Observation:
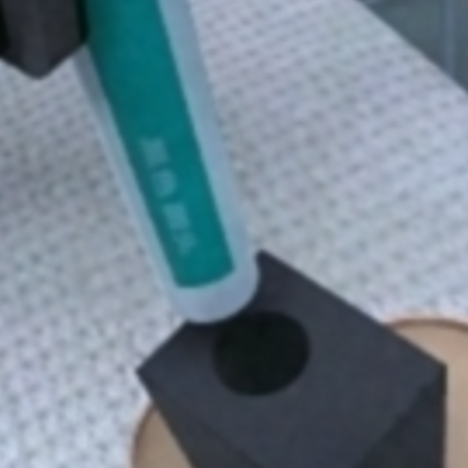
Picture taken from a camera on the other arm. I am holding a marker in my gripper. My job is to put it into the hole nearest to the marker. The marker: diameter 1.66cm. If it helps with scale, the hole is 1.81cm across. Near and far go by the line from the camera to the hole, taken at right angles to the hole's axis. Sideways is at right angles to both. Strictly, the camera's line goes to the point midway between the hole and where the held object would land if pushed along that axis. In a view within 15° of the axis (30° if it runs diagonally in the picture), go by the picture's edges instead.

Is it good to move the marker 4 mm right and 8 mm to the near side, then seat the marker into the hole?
Yes. It's already straight, so go ahead.
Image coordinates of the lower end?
(211, 284)
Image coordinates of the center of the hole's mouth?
(260, 352)
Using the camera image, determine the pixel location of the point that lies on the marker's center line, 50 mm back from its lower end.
(135, 52)
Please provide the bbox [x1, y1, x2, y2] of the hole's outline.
[211, 311, 310, 396]
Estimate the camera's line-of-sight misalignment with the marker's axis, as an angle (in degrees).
40°
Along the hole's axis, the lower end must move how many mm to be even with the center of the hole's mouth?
12 mm
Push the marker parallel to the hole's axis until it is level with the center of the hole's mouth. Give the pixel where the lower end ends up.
(226, 324)
